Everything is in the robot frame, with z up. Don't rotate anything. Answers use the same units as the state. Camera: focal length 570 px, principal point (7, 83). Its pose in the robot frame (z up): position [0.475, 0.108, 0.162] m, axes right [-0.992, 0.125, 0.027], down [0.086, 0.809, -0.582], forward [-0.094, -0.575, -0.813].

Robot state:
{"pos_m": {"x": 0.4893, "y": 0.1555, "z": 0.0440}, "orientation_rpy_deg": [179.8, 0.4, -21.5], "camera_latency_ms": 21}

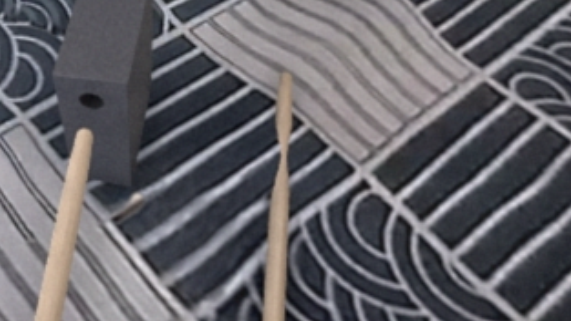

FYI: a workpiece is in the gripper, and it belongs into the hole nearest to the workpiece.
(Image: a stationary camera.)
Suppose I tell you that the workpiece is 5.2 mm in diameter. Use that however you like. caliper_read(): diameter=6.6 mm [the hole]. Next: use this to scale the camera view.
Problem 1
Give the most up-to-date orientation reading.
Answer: [179.8, 0.4, -21.5]
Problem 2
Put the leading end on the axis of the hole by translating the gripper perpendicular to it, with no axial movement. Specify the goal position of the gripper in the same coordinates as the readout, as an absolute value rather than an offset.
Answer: {"x": 0.4898, "y": 0.1553, "z": 0.0442}
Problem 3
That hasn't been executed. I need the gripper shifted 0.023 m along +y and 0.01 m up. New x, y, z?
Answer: {"x": 0.4893, "y": 0.1785, "z": 0.0540}
